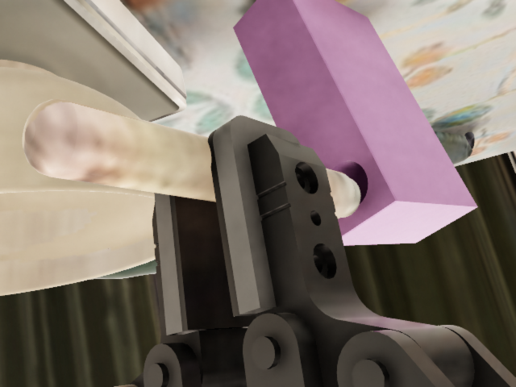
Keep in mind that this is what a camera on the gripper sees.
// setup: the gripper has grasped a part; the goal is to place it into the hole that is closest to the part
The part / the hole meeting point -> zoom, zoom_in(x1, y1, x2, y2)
zoom_in(250, 130, 400, 280)
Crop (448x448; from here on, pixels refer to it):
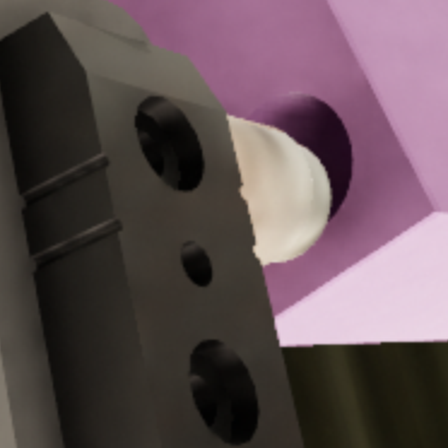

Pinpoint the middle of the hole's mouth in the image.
[290, 165]

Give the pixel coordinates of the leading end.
[285, 203]

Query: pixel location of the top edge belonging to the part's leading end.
[293, 143]

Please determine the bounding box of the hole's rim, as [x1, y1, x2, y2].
[231, 92, 352, 238]

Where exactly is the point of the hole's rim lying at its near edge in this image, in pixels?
[352, 170]

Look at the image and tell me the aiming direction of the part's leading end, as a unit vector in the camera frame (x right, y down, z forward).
[0.69, 0.12, 0.72]

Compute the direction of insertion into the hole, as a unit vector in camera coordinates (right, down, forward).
[0.70, 0.05, 0.71]

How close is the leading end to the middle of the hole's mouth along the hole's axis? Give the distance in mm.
2 mm

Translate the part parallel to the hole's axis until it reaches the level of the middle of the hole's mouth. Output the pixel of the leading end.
[299, 204]

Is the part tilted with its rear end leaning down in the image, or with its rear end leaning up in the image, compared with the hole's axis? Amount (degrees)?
4.4 deg up

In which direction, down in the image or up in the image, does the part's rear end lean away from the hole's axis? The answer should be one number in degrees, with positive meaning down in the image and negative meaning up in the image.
-4.4

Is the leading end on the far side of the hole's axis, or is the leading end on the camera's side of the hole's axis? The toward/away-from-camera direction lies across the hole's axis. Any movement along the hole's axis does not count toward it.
Camera's side

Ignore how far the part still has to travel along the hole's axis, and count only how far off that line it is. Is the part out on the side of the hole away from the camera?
No
